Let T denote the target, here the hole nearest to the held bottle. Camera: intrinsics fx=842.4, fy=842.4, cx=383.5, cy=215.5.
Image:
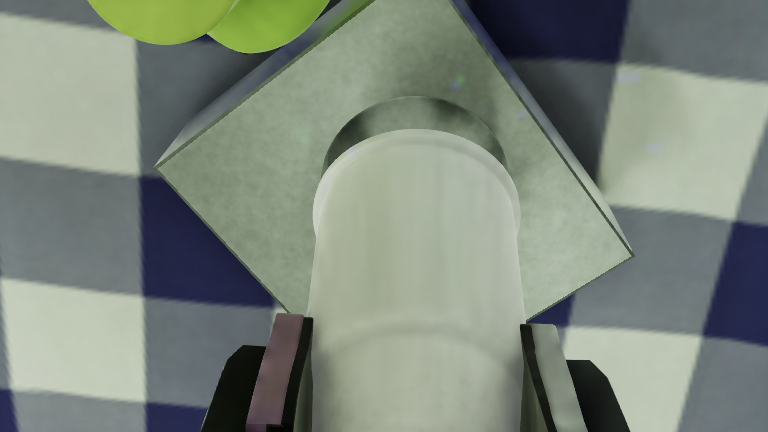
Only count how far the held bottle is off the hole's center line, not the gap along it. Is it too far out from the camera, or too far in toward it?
Too far in toward the camera, 2 mm.
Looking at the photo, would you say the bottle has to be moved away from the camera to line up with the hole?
Yes
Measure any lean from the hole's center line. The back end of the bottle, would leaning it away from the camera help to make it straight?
No
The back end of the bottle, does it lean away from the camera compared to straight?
Yes
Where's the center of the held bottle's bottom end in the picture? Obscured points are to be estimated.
[416, 215]
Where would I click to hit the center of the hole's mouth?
[414, 187]
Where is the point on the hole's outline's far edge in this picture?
[415, 270]
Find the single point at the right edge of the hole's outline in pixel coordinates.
[509, 186]
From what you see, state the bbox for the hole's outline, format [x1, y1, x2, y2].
[320, 96, 509, 270]
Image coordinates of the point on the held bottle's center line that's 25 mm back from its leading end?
[415, 295]
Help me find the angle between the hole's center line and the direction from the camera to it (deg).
23°
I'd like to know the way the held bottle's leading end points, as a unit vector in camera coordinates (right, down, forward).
[0.03, -0.62, 0.79]
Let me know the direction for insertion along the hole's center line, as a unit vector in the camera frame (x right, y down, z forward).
[0.03, -0.41, 0.91]
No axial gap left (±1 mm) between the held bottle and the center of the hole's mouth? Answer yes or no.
No
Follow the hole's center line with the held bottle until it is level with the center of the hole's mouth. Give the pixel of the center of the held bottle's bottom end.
[415, 178]
